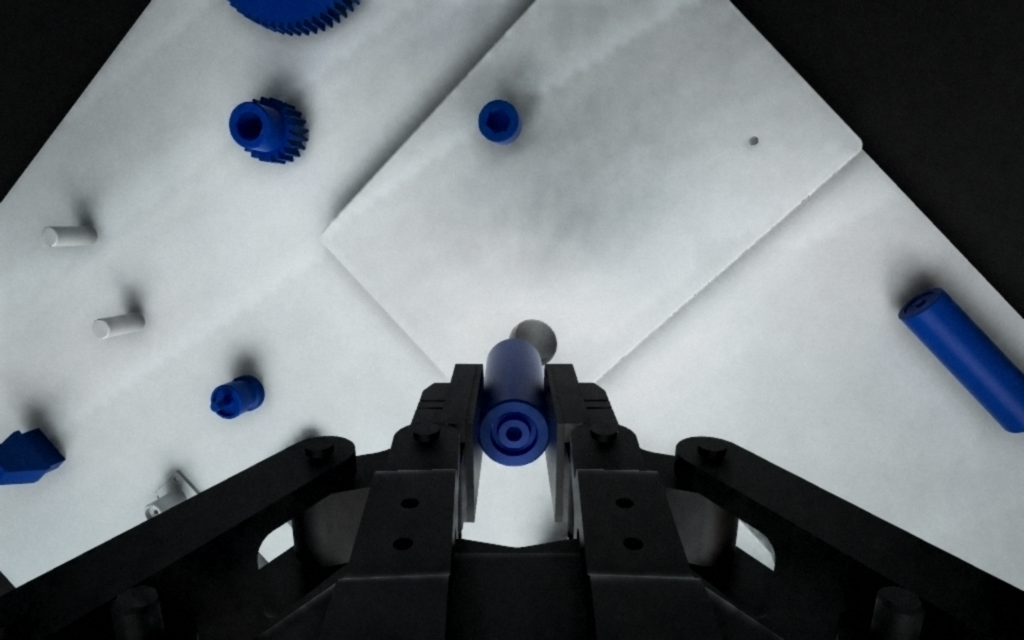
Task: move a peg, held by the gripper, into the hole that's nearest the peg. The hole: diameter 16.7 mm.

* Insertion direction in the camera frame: [0.18, -0.15, 0.97]
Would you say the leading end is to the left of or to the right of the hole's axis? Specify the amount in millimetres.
0 mm
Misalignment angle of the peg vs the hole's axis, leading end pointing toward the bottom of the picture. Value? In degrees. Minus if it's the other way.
-6
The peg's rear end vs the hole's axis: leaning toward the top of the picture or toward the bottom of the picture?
Down
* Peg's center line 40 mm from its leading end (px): [513, 418]
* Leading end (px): [513, 364]
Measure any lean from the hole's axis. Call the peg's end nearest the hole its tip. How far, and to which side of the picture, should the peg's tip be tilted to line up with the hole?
10° to the right
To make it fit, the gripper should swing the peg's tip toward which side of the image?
Right
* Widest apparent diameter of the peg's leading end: 55 px
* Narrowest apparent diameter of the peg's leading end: 52 px
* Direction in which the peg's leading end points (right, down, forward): [0.00, -0.25, 0.97]
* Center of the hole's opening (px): [532, 343]
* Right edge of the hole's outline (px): [556, 344]
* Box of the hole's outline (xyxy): [508, 319, 556, 366]
